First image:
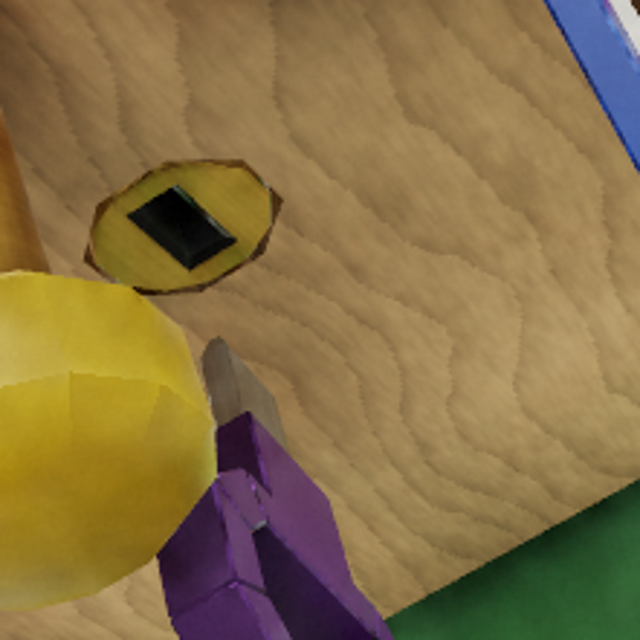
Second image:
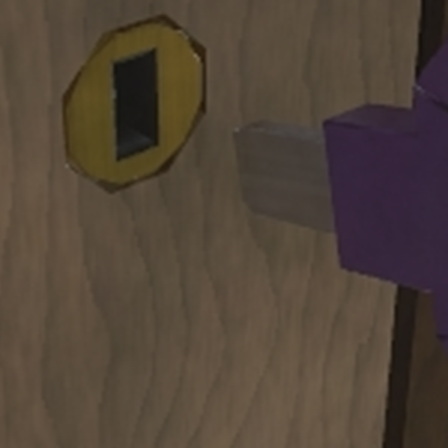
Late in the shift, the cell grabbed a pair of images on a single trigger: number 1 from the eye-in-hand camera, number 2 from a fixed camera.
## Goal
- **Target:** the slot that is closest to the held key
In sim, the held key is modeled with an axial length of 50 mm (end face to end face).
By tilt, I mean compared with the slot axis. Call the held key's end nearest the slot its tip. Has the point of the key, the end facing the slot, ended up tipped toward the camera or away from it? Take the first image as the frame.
Away from it
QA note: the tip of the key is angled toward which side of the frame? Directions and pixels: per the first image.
Right
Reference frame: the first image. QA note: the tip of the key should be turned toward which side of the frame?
Left
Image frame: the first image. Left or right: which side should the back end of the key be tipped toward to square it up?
Right
